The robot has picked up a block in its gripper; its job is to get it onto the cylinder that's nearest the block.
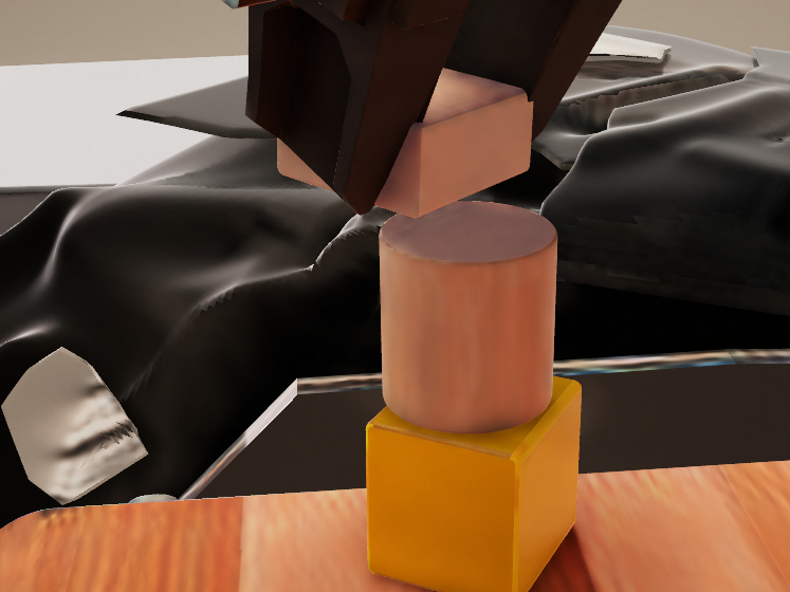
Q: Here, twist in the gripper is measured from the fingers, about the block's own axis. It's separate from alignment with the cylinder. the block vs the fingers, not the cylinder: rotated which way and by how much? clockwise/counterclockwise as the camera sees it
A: counterclockwise, 2°

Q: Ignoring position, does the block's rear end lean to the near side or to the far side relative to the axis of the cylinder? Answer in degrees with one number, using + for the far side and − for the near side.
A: -1

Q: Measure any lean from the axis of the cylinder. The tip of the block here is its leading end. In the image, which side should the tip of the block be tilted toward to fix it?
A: Right

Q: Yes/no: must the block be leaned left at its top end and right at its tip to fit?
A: yes

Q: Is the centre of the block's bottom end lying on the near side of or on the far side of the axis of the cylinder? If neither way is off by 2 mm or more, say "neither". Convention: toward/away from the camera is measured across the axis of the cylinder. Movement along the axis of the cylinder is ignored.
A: Far side

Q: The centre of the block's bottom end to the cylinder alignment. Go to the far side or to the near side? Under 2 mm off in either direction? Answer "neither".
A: Near side
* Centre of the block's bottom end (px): (405, 173)
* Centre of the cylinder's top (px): (468, 229)
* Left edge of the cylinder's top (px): (378, 229)
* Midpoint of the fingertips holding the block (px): (398, 149)
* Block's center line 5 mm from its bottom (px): (405, 144)
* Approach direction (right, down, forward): [-0.01, 0.92, 0.38]
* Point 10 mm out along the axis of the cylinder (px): (468, 170)
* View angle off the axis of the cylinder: 69°
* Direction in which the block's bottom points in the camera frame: [-0.05, 0.91, 0.40]
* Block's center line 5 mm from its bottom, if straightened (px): (404, 143)
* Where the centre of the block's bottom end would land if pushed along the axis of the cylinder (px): (405, 219)
